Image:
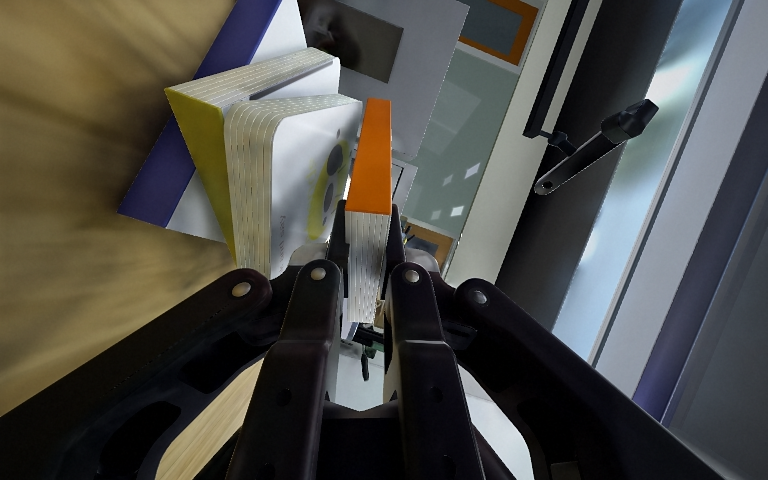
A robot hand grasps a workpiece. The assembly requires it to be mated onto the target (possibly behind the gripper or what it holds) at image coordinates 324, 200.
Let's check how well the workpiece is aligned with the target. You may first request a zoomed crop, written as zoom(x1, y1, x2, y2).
zoom(90, 40, 460, 410)
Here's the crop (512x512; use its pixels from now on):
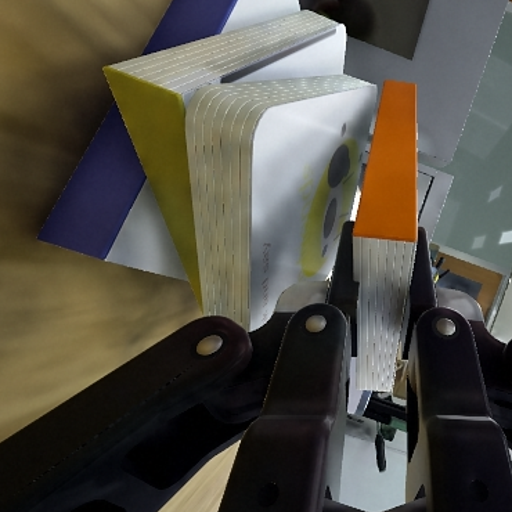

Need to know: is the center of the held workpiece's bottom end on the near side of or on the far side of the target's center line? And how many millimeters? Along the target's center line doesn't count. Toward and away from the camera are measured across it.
12 mm to the far side

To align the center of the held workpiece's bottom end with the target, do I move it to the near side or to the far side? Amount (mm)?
12 mm to the near side

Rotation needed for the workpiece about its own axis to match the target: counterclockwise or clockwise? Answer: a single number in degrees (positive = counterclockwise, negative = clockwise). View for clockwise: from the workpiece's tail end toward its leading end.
-12

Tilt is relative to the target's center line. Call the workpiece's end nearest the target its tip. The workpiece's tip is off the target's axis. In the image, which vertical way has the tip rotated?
Down

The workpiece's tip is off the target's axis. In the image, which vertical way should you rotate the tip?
Up
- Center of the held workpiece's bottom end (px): (368, 236)
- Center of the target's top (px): (323, 221)
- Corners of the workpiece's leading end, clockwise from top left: (381, 78), (376, 238), (356, 395), (345, 232)
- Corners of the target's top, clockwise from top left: (253, 111), (379, 83), (343, 251), (251, 401)
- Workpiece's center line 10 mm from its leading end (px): (392, 239)
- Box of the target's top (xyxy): [251, 83, 379, 401]
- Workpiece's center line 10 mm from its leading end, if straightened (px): (391, 244)
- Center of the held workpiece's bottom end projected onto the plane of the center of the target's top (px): (330, 223)
